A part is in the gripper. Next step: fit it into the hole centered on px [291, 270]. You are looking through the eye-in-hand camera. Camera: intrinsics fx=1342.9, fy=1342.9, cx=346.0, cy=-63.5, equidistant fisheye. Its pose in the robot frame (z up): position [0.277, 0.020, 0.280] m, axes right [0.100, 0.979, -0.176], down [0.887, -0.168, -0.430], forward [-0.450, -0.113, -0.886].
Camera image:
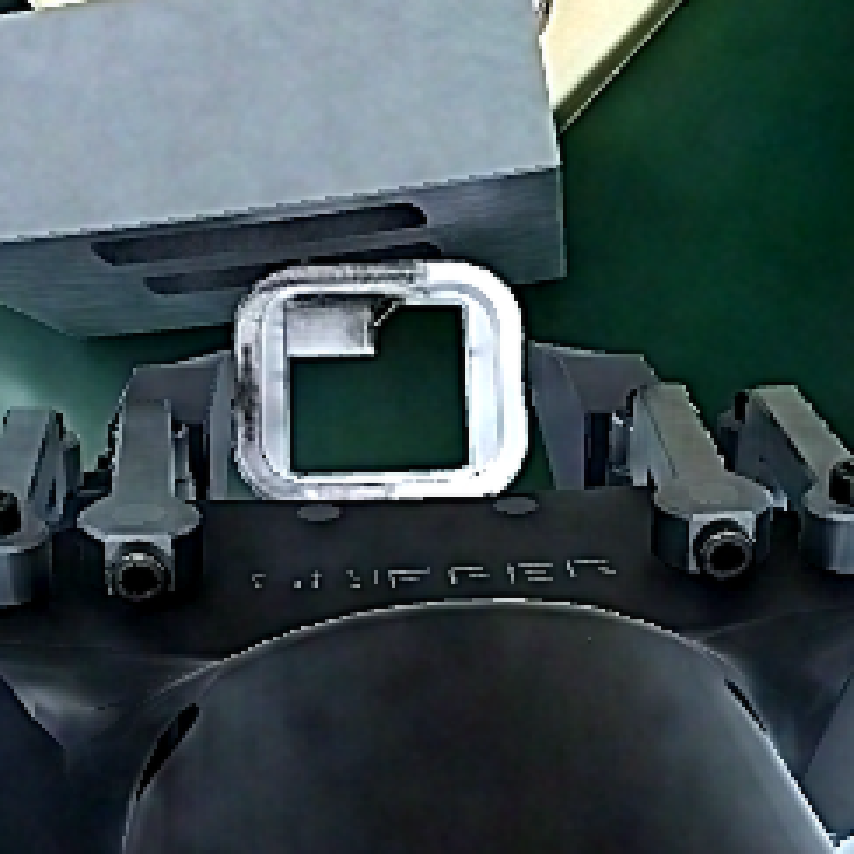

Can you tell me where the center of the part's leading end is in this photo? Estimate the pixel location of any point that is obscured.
(375, 262)
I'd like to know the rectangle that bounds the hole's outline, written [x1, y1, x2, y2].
[133, 239, 445, 296]
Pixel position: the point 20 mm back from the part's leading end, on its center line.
(379, 376)
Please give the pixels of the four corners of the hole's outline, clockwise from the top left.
(133, 278), (436, 239), (445, 259), (160, 296)
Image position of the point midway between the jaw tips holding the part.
(378, 364)
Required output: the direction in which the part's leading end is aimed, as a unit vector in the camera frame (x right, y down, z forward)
[-0.02, -0.91, 0.41]
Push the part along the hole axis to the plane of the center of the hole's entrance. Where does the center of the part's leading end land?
(374, 247)
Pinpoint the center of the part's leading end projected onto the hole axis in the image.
(292, 284)
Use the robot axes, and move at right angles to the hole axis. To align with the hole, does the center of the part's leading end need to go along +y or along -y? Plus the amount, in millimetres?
17 mm -y
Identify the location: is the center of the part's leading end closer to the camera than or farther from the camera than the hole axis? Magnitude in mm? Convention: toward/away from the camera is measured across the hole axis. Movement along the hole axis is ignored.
Hard to tell from this view: somewhere between 18 mm closer and 5 mm closer. I'd look again from closer, or from another side.
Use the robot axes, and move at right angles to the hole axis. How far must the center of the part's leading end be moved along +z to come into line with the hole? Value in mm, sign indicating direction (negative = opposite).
-9
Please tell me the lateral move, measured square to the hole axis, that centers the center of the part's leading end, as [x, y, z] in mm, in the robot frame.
[0.0, -16.8, -9.2]
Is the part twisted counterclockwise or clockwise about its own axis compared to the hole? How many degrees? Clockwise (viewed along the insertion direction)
11° clockwise
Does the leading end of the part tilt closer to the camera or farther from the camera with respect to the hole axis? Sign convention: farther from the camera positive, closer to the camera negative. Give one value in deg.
-2
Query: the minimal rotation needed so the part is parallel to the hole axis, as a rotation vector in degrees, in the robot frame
[0, -2, 5]
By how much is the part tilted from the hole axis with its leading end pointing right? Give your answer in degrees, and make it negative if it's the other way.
+4
